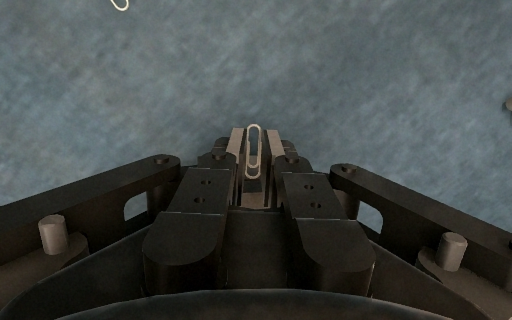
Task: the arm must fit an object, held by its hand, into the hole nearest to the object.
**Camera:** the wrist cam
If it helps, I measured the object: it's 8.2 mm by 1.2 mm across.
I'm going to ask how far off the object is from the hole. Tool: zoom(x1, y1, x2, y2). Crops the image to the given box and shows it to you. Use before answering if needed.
zoom(190, 100, 290, 200)
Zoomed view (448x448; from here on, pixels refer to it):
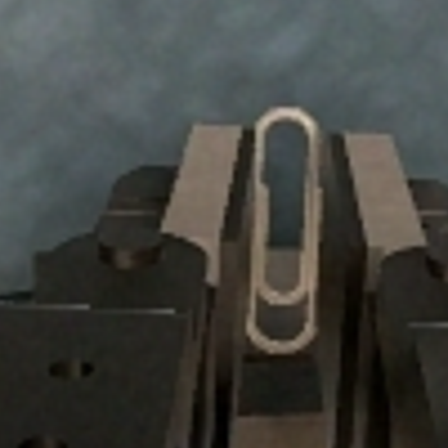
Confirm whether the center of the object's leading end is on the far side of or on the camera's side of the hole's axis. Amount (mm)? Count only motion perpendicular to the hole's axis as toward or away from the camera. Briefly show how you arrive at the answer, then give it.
Leading end at (279, 352), hole at (278, 358)
Gap along the axis ≈ 2.7 mm
Pushed straight in, it lands at (277, 373)
Its miss has a component of 15.2 px towards the camera
Scale that way ≈ 3.84 px/mm
Offset = 15.2 / 3.84 = 4.0 mm
Answer: camera's side, 4.0 mm
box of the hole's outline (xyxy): [238, 353, 318, 363]
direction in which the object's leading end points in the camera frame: [-0.06, 0.93, 0.37]
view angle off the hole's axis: 64°
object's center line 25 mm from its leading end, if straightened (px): (290, 140)
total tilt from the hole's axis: 0°
